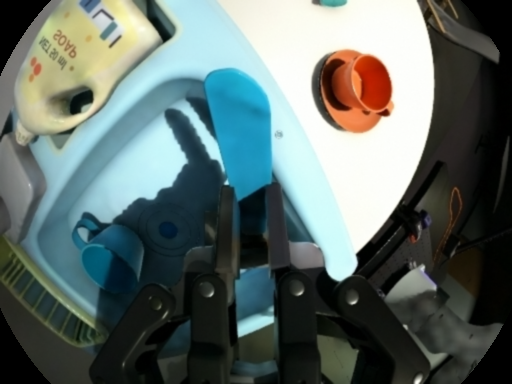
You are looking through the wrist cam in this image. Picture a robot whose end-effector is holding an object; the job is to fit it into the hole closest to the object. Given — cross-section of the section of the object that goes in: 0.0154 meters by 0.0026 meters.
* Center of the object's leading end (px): (254, 233)
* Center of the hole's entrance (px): (254, 245)
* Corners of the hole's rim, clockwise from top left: (241, 242), (266, 241), (267, 247), (241, 249)
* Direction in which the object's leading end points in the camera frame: [0.05, 0.56, 0.83]
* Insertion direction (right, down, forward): [-0.15, 0.63, 0.76]
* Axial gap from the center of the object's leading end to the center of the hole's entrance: 2.4 mm
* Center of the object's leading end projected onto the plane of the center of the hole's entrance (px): (254, 234)
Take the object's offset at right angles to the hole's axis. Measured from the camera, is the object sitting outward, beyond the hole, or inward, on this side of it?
Outward
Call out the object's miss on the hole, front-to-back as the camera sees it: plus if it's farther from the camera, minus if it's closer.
+7.3 mm
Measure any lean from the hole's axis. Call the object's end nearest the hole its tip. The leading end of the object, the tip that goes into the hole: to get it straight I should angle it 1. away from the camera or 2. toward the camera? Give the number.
2
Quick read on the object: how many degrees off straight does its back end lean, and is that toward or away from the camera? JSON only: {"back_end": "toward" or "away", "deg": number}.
{"back_end": "toward", "deg": 9}
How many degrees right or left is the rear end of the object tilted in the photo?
9° left.
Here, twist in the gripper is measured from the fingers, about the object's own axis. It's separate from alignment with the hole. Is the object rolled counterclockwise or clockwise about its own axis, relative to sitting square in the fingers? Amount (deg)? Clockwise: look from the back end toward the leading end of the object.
1° counterclockwise
